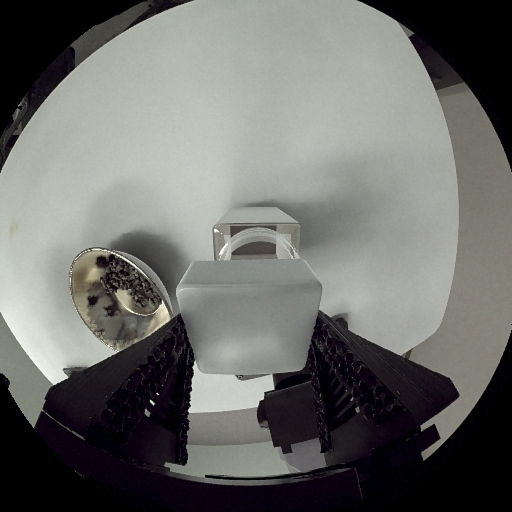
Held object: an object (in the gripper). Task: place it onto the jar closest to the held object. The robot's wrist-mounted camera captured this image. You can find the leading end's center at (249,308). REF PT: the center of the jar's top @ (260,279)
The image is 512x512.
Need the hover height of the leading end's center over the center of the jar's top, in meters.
0.0122 m
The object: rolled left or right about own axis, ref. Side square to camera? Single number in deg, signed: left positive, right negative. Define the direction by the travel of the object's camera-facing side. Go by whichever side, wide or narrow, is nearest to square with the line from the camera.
0
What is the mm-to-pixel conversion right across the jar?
1.7
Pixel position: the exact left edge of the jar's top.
(215,282)
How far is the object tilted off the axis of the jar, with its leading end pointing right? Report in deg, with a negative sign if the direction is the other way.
0
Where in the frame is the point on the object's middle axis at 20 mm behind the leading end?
(250,334)
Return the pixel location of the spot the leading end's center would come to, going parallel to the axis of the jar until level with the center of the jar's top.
(249,297)
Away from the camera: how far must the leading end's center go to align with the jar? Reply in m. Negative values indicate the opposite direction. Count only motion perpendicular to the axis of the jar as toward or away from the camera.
-0.0116
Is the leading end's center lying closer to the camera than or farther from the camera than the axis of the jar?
Farther
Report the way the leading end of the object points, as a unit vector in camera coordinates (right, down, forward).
[-0.05, -0.37, 0.93]
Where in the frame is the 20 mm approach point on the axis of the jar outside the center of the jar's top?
(262,298)
